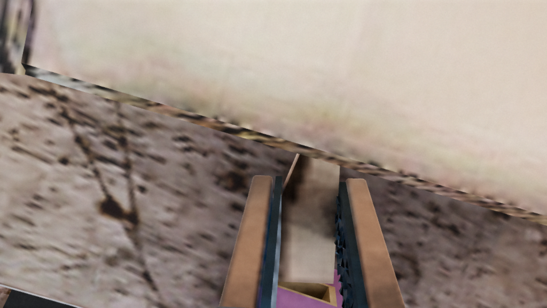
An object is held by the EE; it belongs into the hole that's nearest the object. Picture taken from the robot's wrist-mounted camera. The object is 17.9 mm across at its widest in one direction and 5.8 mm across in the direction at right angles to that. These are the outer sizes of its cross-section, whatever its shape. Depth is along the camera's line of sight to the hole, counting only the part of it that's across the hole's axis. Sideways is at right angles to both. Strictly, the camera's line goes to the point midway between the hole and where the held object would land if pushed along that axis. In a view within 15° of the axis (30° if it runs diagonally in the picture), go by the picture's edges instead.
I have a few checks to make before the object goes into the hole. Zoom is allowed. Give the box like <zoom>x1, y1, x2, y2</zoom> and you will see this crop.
<zoom>200, 58, 450, 308</zoom>
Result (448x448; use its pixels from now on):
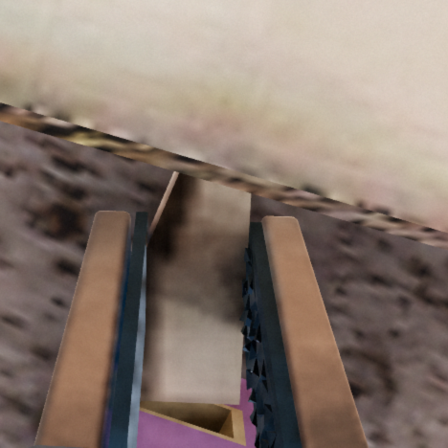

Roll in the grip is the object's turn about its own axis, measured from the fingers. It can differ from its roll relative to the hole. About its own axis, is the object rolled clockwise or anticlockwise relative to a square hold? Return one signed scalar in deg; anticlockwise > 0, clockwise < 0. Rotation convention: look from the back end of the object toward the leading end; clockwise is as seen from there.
1

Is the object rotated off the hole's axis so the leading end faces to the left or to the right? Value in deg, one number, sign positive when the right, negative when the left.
20
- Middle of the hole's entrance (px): (183,407)
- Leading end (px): (189,392)
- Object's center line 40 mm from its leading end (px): (197,193)
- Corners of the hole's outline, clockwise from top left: (135,377), (231,410), (233,438), (133,404)
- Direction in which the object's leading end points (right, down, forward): [0.00, 0.93, 0.37]
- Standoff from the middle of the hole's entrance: 3.5 mm
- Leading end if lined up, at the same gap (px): (190,393)
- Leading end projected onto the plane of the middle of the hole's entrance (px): (182,406)
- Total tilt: 20°
